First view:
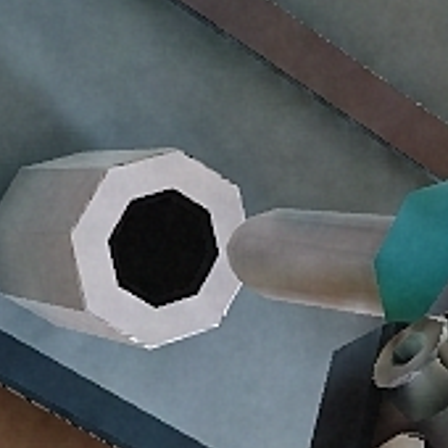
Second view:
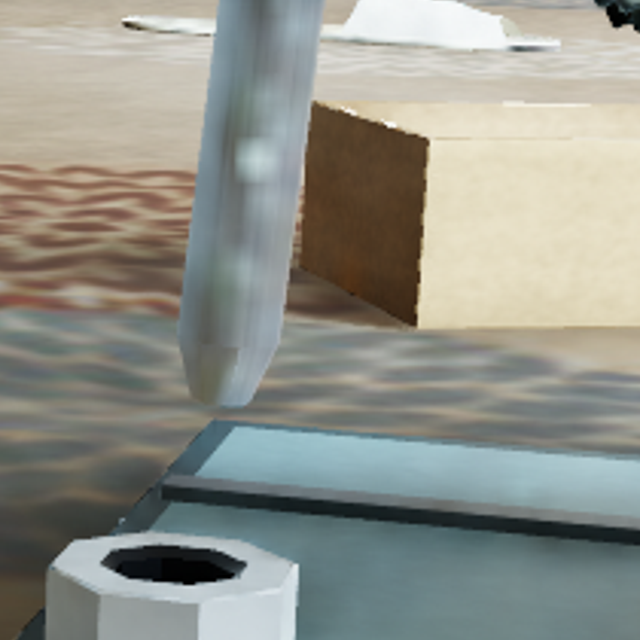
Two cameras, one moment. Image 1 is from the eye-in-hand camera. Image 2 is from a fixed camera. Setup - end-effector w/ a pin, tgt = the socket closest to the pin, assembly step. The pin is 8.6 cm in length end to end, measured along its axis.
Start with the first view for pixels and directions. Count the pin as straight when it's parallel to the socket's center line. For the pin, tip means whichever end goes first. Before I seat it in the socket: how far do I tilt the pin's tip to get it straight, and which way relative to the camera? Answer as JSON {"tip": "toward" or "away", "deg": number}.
{"tip": "away", "deg": 4}
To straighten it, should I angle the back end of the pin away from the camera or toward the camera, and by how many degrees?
Toward the camera, 4 degrees
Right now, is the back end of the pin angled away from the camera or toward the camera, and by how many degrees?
Away from the camera, 4 degrees
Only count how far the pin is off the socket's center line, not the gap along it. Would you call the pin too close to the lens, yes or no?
No
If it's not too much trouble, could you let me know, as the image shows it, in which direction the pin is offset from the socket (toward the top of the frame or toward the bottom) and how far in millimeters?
Toward the top of the frame, 0.6 mm
